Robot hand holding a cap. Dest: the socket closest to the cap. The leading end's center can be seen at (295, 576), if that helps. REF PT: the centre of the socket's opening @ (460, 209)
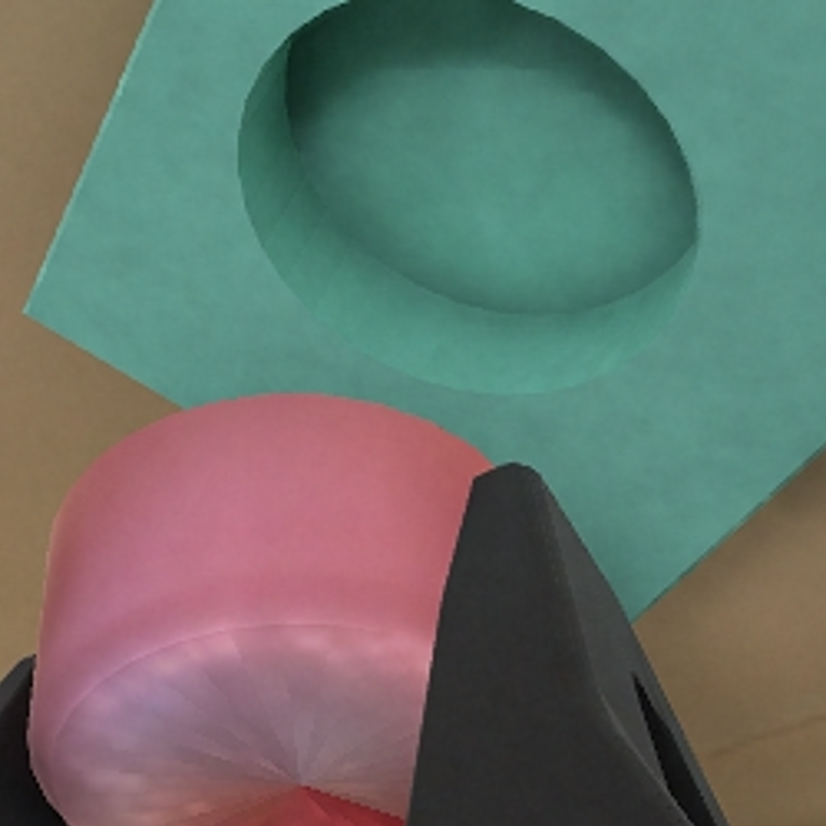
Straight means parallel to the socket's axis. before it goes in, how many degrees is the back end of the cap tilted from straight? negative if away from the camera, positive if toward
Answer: +7.1°
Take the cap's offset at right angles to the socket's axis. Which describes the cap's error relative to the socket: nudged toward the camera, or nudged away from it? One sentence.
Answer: It's nudged away from the camera.
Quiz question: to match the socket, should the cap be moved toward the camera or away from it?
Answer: Toward it
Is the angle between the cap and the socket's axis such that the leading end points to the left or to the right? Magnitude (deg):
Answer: left, 19.1°
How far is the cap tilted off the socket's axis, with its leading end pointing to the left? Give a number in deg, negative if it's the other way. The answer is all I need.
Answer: 19.1
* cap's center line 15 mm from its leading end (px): (298, 758)
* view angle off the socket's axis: 37.7°
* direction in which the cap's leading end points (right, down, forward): [-0.02, -0.74, 0.67]
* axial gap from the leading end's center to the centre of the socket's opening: 28.5 mm
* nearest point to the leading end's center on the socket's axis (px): (331, 470)
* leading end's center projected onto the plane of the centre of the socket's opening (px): (421, 317)
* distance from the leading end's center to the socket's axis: 10.8 mm
